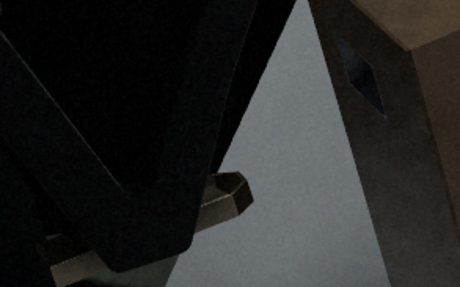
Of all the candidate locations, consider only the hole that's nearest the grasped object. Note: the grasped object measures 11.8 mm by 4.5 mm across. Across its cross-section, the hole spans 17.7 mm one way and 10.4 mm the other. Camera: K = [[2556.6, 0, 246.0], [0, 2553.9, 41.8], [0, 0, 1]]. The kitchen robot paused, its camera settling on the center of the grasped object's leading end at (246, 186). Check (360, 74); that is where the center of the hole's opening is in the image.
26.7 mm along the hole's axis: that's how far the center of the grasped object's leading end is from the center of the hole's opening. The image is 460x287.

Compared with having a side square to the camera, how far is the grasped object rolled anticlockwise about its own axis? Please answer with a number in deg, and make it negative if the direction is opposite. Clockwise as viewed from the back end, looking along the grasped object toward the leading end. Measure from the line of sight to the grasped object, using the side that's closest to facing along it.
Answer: -23
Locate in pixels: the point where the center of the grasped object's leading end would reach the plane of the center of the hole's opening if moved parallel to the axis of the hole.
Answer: (384, 128)
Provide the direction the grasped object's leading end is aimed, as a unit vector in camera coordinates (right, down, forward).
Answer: [0.92, -0.36, 0.18]
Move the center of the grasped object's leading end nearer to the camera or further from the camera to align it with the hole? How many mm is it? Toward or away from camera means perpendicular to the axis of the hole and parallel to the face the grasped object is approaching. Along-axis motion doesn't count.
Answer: 1.3 mm further
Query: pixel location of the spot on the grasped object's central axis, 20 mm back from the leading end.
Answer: (140, 229)
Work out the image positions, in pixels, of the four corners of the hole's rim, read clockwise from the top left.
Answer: (335, 32), (371, 67), (386, 118), (349, 82)
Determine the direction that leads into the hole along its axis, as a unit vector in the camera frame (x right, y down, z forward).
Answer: [0.91, -0.37, 0.19]
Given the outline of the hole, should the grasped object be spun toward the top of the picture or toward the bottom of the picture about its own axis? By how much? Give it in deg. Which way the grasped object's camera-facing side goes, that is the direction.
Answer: 6 degrees down
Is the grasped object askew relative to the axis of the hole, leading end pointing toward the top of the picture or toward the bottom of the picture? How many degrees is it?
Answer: 1 degree down
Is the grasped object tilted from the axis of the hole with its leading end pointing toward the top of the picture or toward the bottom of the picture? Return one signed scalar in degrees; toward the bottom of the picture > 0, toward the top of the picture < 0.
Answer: 1
